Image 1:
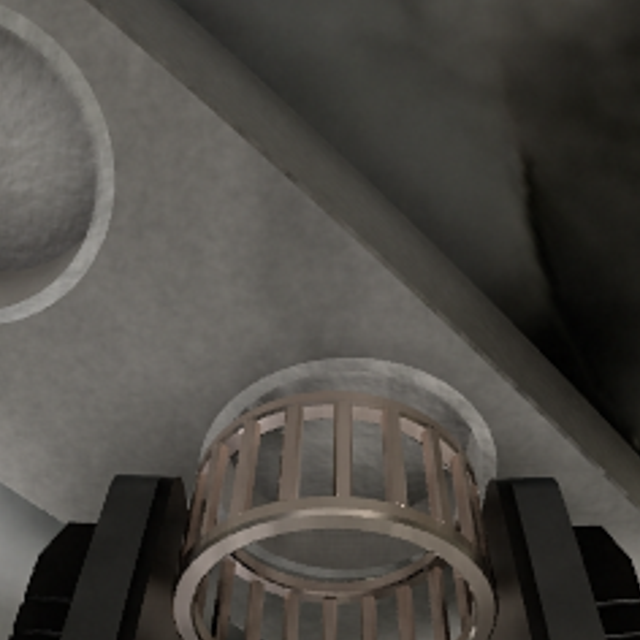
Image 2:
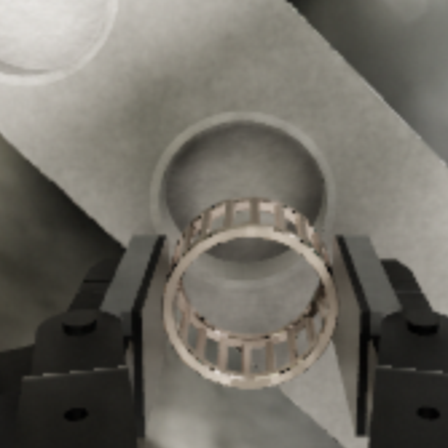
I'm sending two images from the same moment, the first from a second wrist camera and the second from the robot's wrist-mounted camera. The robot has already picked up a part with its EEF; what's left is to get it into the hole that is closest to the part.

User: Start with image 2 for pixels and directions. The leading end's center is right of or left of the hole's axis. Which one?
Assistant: Right
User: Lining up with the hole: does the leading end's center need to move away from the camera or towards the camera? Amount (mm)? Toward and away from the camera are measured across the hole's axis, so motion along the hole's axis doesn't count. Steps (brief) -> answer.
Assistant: Image 2: leading end at (250, 271), hole at (243, 202)
Image 1: leading end at (335, 503), hole at (348, 482)
Let g be the gap along the axis, d the offset away from image 2's camera, and s the offset to the right in image 2
s ≈ 2.4 mm
In image 2 it looks 14.4 mm out along the axis: 0.31 g + 0.95 d - 0.02 s = 14.4
In image 1 it looks 2.4 mm out along the axis: 0.68 g - 0.73 d - 0.06 s = 2.4
Solving: g = 14.9 mm, d = 10.4 mm
So: 10.4 mm towards
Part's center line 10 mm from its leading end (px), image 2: (250, 291)
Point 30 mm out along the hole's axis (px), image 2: (239, 251)
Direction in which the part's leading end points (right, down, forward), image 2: [-0.02, -0.22, 0.98]
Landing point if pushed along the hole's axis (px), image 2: (251, 246)
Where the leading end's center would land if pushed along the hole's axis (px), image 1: (334, 424)
